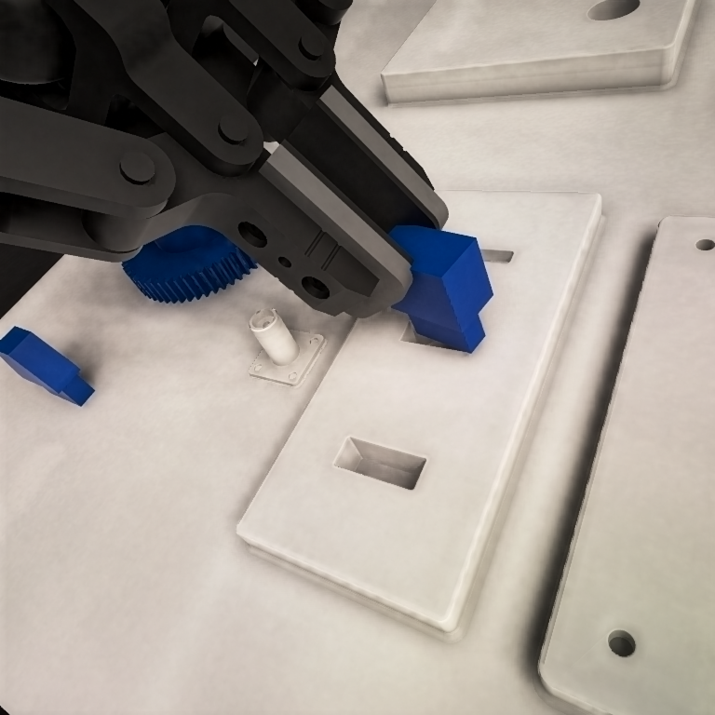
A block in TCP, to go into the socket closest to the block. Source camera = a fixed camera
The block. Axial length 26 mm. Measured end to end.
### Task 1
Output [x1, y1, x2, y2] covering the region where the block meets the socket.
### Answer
[330, 210, 540, 420]
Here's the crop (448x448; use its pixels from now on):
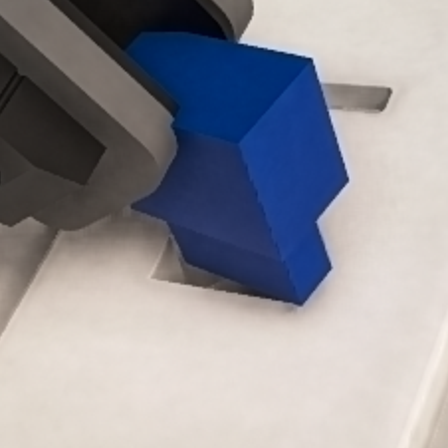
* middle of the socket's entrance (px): [236, 256]
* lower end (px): [261, 259]
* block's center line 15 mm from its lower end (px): [223, 162]
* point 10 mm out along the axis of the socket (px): [218, 196]
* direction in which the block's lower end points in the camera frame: [0.38, 0.63, 0.67]
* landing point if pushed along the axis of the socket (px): [263, 266]

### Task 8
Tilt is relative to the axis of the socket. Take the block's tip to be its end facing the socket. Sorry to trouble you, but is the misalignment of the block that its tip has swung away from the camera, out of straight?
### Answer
No

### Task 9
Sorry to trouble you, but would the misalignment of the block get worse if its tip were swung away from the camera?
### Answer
No

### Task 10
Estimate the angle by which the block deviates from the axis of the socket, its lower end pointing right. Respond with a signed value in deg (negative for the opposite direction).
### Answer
4

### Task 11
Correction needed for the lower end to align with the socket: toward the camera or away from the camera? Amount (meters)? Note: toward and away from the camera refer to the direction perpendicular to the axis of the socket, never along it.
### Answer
0.003 m away

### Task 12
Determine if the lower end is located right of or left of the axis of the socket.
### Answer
right
